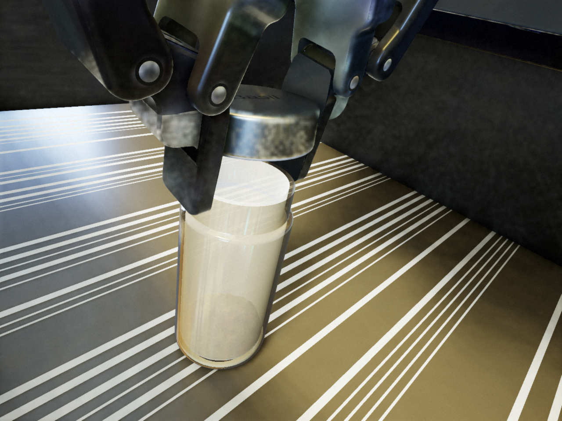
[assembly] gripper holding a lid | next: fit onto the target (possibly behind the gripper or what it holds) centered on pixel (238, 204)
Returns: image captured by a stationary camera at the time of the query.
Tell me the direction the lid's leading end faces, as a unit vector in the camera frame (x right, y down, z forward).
[-0.12, 0.86, 0.49]
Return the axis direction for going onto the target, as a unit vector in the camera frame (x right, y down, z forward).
[-0.18, 0.83, 0.53]
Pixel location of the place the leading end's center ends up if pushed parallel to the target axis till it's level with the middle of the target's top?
[241, 202]
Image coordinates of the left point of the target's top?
[182, 196]
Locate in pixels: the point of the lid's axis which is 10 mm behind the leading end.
[253, 108]
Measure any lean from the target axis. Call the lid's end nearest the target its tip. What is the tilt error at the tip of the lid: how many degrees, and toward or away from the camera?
3° toward the camera
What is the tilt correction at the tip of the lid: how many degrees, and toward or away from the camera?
3° away from the camera
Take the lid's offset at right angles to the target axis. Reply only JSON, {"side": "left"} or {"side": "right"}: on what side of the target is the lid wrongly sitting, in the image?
{"side": "right"}
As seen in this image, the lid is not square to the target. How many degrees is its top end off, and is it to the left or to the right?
4 degrees, to the left
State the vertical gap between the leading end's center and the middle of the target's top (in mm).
27.0 mm
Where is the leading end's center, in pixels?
[251, 137]
